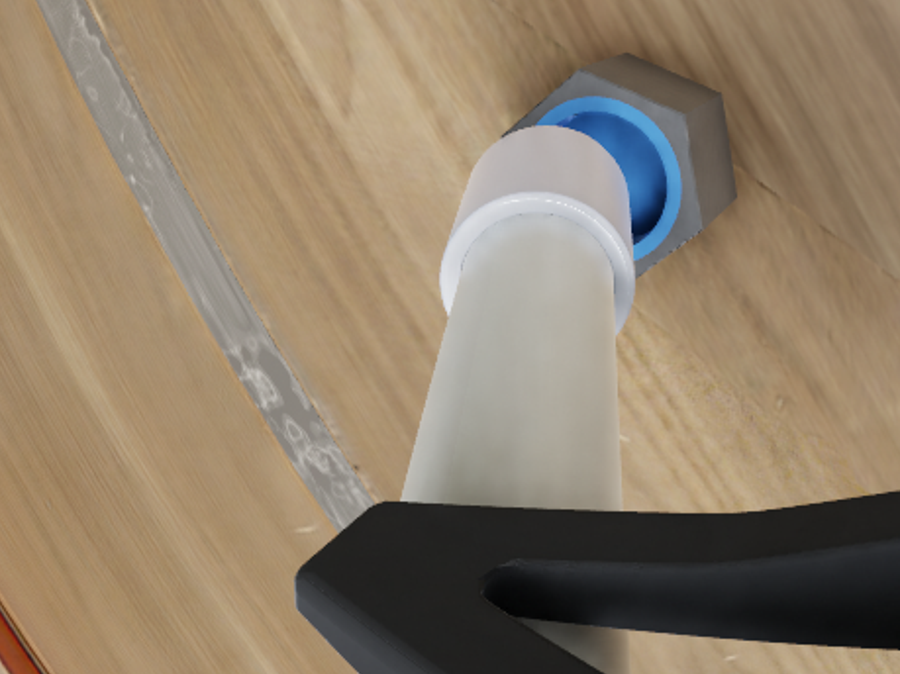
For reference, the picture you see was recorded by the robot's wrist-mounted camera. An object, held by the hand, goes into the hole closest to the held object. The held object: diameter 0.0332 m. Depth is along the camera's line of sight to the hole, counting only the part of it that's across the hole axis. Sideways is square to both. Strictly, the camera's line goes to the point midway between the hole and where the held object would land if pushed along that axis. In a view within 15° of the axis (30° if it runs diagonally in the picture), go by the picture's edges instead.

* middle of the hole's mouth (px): [598, 182]
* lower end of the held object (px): [547, 202]
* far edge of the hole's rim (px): [543, 215]
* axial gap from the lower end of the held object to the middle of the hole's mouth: 36 mm
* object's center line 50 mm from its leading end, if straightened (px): [425, 275]
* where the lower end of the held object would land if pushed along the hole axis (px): [610, 164]
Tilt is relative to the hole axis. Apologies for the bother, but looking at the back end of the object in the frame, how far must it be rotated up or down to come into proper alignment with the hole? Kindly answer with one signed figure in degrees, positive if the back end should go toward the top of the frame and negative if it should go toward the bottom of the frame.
+16°
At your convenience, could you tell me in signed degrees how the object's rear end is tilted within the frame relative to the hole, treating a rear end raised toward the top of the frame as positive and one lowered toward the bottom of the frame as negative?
-16°
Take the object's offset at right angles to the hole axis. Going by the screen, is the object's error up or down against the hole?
The error is up on the screen.
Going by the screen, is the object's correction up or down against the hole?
The correction is down on the screen.
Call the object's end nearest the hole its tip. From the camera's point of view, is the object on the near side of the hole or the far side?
The near side.
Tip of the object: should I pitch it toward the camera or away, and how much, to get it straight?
Toward, 15°
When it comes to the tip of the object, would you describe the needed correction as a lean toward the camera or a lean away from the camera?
Toward
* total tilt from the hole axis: 22°
